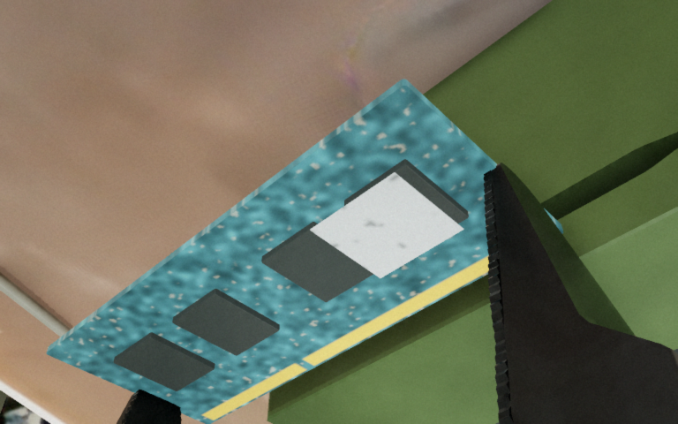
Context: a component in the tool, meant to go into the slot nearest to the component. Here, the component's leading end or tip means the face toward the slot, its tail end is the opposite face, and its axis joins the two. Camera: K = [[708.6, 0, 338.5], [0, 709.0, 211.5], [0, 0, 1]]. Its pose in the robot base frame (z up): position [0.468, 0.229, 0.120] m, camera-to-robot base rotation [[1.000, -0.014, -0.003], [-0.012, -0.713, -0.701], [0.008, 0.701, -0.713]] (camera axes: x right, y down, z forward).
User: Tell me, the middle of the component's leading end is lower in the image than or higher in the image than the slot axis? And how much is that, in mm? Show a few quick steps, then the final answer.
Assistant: Leading end at x=357, y=341, slot at x=482, y=249
Gap along the axis ≈ 12.2 mm
Pushed straight in, it lands at x=411, y=374
Its miss has a component of 143.2 px down in the image
Scale that way ≈ 6.45 px/mm
Offset = 143.2 / 6.45 = 22.2 mm
Answer: Lower, 22.2 mm

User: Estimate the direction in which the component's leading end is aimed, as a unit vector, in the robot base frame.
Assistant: [0.68, -0.73, -0.02]

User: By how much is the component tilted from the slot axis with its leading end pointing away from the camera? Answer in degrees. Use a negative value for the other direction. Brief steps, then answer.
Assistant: If it were straight, the component would be seen about 52° from end-on
It's seen about 52° from end-on
Its tail end leans 52 - 52 = 0°
Answer: 0

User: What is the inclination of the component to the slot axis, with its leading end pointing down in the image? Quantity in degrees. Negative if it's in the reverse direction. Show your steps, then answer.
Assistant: Leading end at x=357, y=341
20 mm back along its center line: x=252, y=278
If it were straight, that would be at x=253, y=276
The difference has a component of 1.7 px down in the image
At about 7.76 px/mm, that's 1.7 / 7.76 = 0.2 mm
Its tail end leans asin(0.2 / 20) = 1° that way, so its leading end points up in the image
Answer: -1

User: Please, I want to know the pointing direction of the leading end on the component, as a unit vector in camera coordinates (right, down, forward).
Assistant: [0.69, 0.50, 0.52]

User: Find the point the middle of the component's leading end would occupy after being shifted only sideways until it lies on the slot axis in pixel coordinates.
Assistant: x=434, y=209
